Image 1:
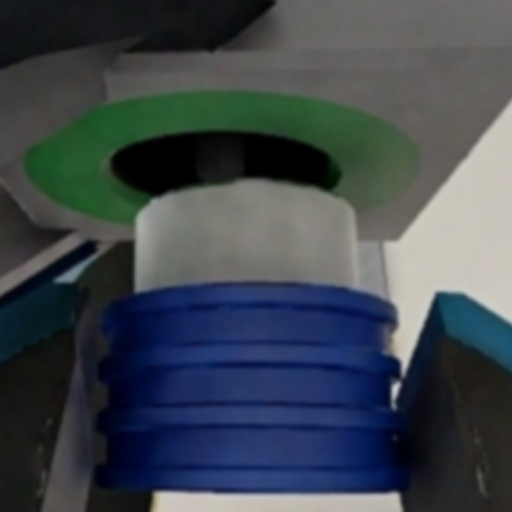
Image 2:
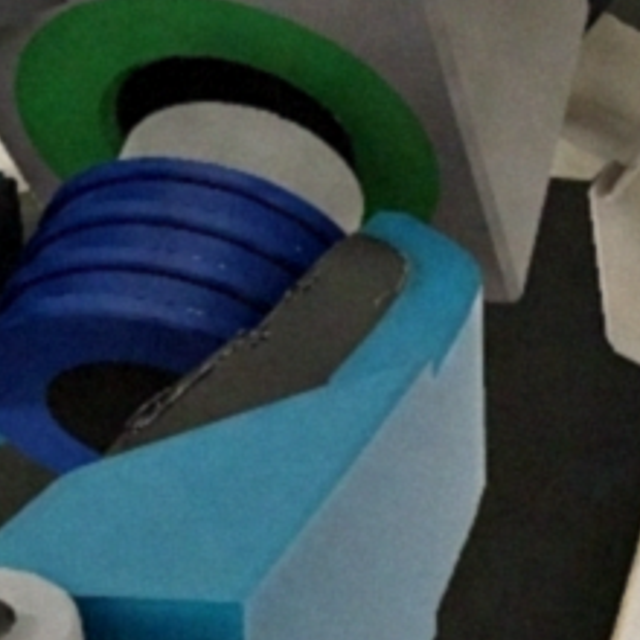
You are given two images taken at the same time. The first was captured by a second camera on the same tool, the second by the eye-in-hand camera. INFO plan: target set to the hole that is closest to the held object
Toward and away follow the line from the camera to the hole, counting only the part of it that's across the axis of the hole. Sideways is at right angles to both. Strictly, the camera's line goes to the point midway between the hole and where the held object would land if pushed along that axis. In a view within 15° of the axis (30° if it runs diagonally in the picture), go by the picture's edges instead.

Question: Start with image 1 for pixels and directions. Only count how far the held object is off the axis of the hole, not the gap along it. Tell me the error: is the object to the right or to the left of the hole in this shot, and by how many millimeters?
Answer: To the right, 4 millimeters
